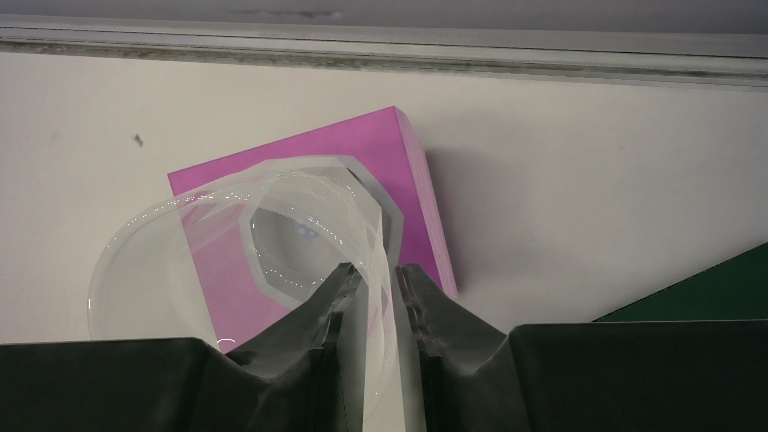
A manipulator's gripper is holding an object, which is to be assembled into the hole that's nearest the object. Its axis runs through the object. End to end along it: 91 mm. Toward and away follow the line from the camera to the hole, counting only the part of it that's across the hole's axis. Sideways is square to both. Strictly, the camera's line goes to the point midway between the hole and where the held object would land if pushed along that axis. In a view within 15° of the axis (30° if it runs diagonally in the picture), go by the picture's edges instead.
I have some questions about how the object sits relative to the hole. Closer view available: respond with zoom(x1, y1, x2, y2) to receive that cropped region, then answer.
zoom(70, 32, 470, 432)
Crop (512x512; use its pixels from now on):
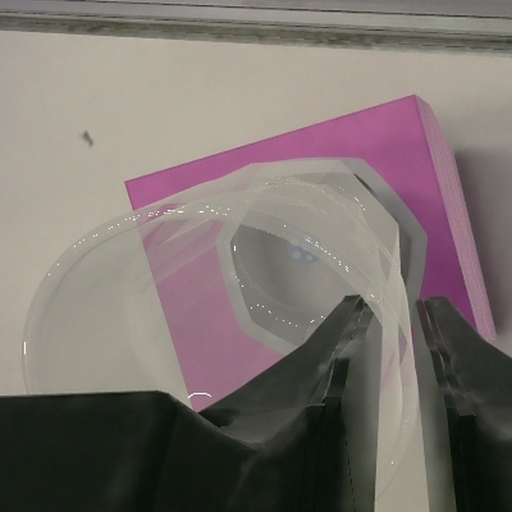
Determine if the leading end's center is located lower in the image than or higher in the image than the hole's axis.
Higher
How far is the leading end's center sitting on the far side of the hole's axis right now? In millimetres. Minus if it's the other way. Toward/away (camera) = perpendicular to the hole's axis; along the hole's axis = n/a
-8.5
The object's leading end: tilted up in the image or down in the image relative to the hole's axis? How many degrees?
Up, 14°
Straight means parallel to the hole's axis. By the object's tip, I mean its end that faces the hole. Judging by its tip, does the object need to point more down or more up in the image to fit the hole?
down
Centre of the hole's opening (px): (319, 262)
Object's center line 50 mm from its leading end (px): (267, 311)
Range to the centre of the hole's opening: 25.0 cm
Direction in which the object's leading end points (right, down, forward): [0.06, -0.33, 0.94]
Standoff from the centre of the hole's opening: 29.8 mm
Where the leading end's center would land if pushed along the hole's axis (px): (329, 236)
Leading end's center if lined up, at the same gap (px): (294, 276)
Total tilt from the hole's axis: 14°
